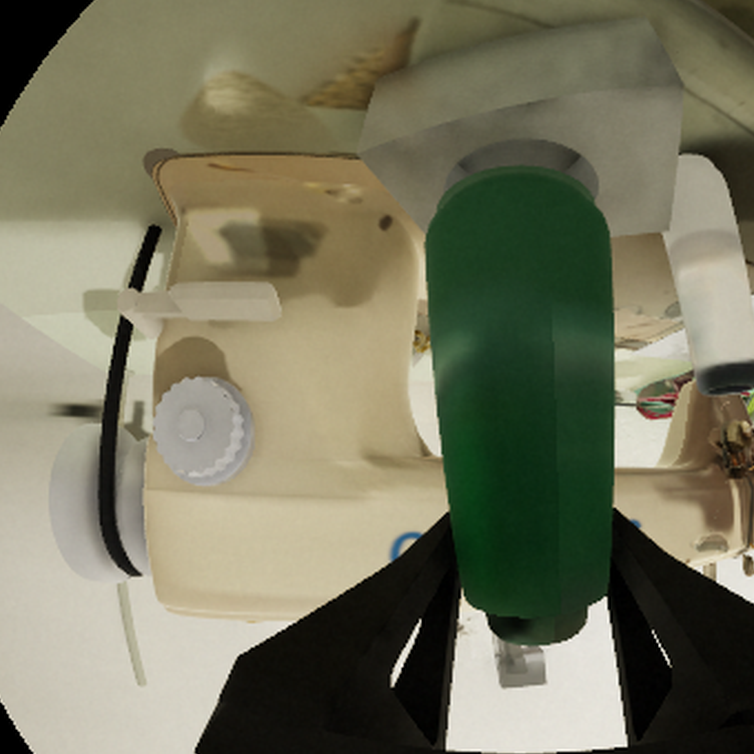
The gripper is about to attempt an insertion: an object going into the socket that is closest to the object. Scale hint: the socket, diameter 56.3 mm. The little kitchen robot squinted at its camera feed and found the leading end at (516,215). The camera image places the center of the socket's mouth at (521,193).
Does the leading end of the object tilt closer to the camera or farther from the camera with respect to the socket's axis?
Closer

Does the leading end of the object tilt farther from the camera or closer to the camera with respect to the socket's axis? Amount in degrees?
Closer, 4°

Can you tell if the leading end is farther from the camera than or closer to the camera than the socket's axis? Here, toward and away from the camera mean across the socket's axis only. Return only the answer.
Closer

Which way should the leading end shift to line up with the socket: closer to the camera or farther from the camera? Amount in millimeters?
Farther, 15.9 mm

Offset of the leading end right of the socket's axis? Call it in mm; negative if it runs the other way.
-2.3
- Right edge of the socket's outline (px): (598,191)
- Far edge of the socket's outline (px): (524,235)
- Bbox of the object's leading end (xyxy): [436, 165, 595, 252]
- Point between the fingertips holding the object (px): (531,526)
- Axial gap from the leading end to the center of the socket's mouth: 22.4 mm
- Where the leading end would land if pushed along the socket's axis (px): (513,165)
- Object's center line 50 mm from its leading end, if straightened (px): (525,370)
